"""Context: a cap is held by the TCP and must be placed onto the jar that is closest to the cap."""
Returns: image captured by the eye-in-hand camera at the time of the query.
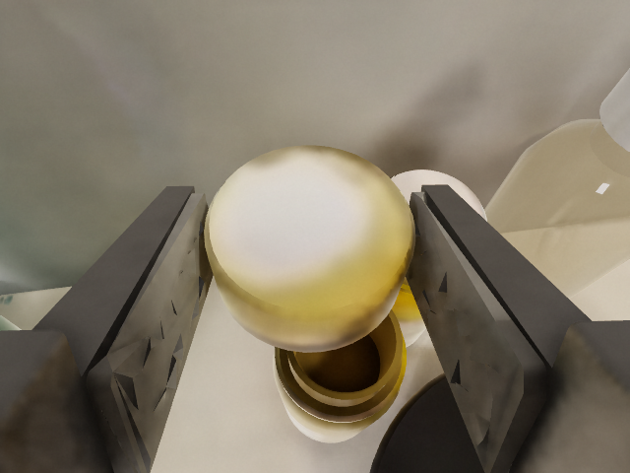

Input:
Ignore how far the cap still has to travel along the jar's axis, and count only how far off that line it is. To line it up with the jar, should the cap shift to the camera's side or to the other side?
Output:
the camera's side
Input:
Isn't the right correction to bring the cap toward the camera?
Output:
Yes
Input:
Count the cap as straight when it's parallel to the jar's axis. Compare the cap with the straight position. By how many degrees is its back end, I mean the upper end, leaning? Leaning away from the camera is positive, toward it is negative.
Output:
+4°
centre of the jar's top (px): (344, 337)
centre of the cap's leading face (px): (309, 265)
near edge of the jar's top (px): (338, 400)
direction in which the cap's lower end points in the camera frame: [-0.03, 0.55, 0.84]
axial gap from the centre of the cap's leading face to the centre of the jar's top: 25.9 mm
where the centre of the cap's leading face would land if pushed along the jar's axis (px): (309, 313)
